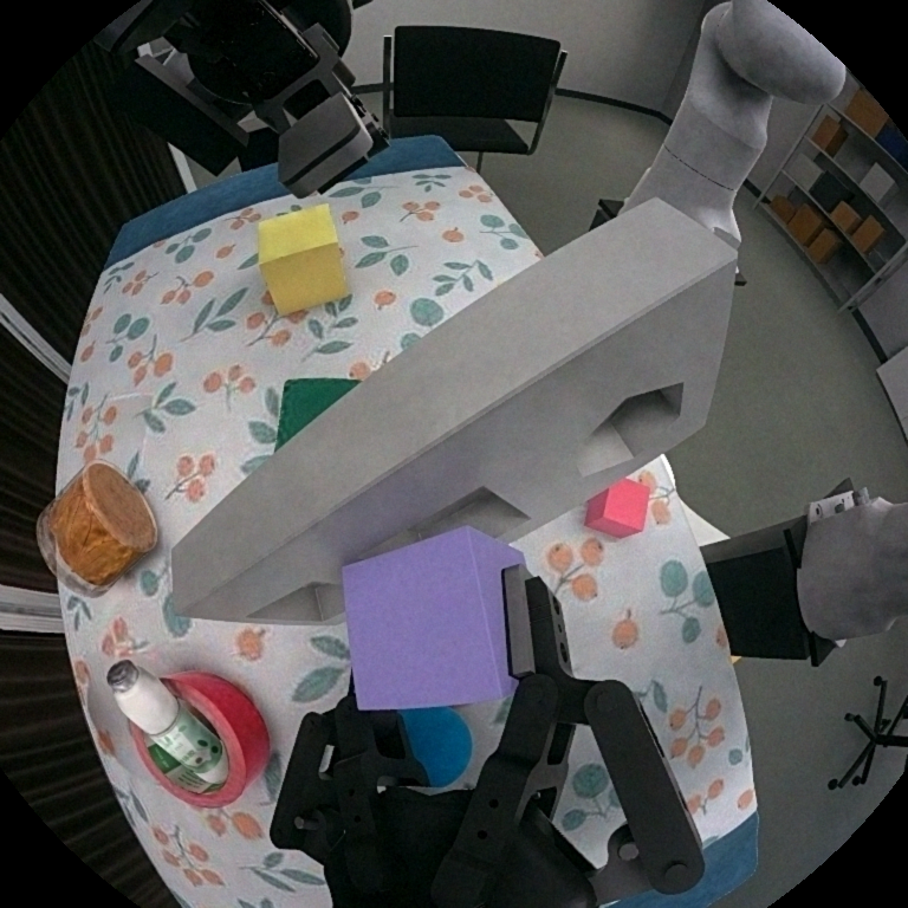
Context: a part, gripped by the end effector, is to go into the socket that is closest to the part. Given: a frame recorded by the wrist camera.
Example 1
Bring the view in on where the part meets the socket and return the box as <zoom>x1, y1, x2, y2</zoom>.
<zoom>260, 350, 680, 770</zoom>
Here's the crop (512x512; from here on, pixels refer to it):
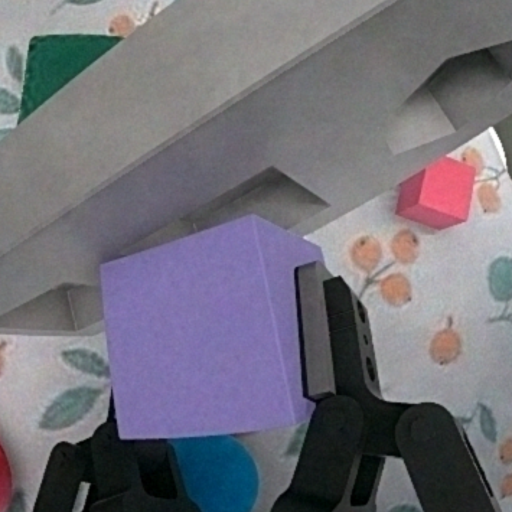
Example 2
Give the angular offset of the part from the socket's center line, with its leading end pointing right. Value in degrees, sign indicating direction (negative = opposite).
9.7
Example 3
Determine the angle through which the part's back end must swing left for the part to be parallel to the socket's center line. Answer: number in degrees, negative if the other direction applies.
-9.7
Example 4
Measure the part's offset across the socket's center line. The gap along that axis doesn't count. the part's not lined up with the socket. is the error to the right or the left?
to the left
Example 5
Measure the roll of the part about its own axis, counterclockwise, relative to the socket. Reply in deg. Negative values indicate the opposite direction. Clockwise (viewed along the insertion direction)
0.2
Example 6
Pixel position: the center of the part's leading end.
(217, 257)
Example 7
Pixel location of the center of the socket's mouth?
(233, 229)
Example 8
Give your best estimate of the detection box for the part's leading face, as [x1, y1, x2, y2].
[98, 212, 321, 284]
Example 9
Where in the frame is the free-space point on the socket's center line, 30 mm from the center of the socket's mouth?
(269, 322)
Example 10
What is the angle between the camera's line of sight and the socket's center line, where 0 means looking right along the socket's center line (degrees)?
70.8°
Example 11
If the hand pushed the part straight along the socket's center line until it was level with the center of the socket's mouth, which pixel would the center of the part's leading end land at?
(211, 241)
